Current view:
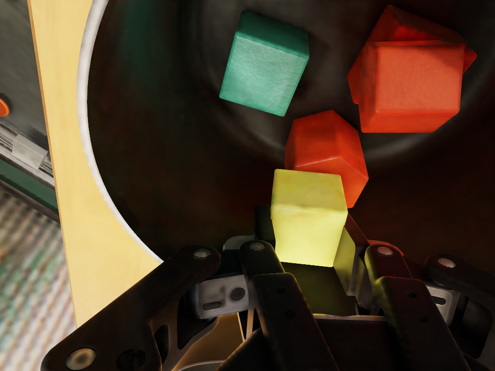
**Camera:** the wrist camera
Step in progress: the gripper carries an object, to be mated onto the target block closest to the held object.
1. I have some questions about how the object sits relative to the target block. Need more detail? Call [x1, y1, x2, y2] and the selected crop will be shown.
[160, 50, 410, 300]
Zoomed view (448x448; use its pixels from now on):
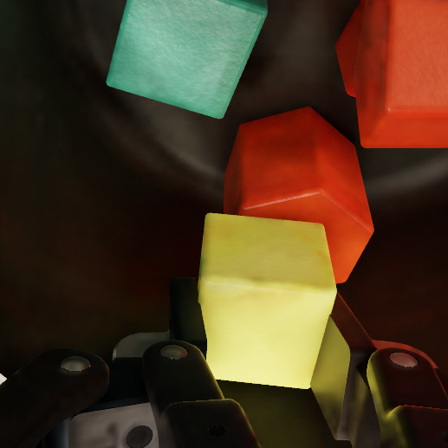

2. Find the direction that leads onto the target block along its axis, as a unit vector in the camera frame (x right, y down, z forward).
[0.09, -0.69, 0.71]

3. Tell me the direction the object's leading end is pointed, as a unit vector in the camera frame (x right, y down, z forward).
[0.10, -0.58, 0.81]

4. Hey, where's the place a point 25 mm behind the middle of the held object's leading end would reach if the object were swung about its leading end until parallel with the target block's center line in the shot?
(258, 340)

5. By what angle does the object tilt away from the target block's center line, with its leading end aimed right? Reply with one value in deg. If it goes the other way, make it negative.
-1

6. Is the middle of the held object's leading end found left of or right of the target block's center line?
Left

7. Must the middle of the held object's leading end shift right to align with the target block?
Yes

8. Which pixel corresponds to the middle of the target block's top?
(296, 247)

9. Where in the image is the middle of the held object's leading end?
(256, 266)

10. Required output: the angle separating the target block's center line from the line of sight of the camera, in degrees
45°

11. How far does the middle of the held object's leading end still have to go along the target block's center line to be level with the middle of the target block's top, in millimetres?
6.8 mm

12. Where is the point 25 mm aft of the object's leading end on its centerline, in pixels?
(258, 329)

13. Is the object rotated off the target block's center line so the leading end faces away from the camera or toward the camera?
Away

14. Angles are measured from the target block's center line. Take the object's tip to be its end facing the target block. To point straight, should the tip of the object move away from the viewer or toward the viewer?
toward

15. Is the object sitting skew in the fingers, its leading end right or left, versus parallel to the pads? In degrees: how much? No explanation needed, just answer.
Right, 5°

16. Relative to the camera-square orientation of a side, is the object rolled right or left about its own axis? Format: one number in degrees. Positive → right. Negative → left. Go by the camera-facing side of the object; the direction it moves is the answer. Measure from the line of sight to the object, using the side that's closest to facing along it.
10

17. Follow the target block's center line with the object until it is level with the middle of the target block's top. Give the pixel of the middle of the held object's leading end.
(255, 248)
